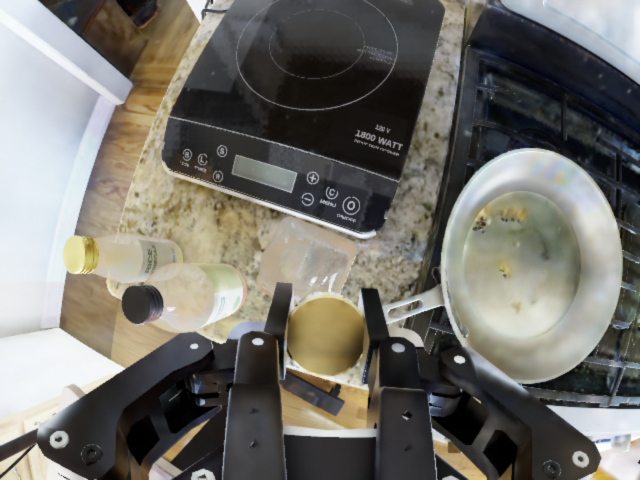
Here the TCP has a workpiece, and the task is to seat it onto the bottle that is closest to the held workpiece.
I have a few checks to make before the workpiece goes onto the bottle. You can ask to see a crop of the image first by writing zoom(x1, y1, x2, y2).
zoom(160, 160, 470, 470)
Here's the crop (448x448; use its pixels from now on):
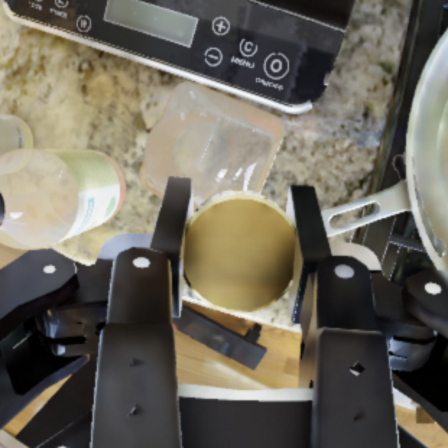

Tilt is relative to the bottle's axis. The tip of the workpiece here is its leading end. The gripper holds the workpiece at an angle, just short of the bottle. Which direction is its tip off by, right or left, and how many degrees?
Left, 5 degrees

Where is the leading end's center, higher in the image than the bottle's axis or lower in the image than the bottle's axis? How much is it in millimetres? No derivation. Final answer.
Lower, 25.1 mm

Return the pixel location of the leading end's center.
(238, 243)

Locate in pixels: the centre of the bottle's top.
(185, 155)

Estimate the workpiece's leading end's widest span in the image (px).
109 px

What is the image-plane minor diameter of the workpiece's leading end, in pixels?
105 px

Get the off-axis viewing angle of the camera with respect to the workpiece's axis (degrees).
11°

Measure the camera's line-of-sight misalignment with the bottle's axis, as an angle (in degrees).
10°

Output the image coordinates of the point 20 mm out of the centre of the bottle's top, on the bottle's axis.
(171, 155)

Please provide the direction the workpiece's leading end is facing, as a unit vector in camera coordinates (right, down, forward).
[-0.01, 0.08, 1.00]

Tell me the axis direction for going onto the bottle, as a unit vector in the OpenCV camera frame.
[0.07, 0.08, 0.99]

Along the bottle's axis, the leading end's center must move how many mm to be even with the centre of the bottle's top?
Unclear when looking along the axis: probably 0 to 15 mm. A side view would settle it.

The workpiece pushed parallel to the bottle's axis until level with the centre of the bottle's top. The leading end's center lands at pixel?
(239, 241)
